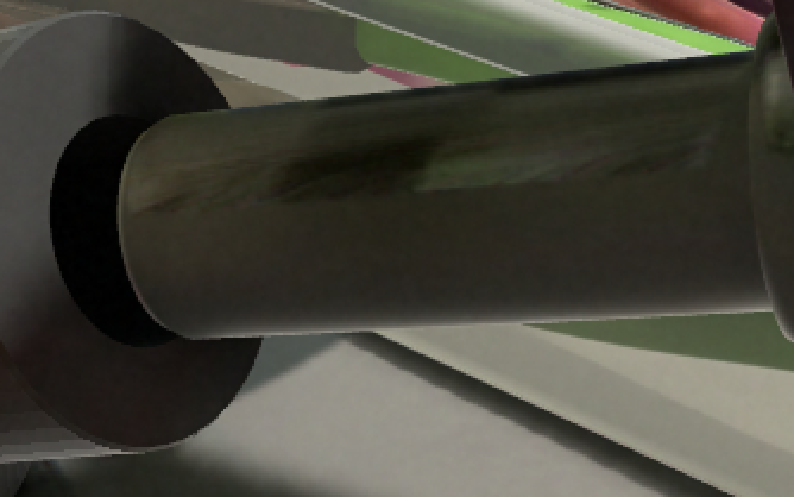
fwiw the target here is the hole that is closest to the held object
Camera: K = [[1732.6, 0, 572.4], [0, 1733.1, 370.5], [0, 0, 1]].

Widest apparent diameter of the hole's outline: 236 px
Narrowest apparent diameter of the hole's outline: 160 px
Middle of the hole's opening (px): (136, 231)
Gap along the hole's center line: 5 mm
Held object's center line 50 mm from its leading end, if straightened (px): (656, 154)

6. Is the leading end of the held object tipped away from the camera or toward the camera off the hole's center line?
Toward

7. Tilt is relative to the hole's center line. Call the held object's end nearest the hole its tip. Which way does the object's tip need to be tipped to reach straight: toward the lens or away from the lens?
Away from the lens, by 11°.
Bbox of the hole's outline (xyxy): [49, 114, 213, 346]

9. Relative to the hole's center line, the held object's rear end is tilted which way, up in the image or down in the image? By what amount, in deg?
Down, 3°
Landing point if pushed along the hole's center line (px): (137, 234)
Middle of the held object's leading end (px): (174, 228)
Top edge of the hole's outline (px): (115, 114)

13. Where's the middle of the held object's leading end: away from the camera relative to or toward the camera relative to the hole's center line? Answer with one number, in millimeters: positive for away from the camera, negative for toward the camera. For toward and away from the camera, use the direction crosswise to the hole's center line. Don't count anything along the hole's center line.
0
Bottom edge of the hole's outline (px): (157, 346)
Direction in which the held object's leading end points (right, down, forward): [-0.95, 0.05, 0.30]
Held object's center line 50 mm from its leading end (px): (697, 184)
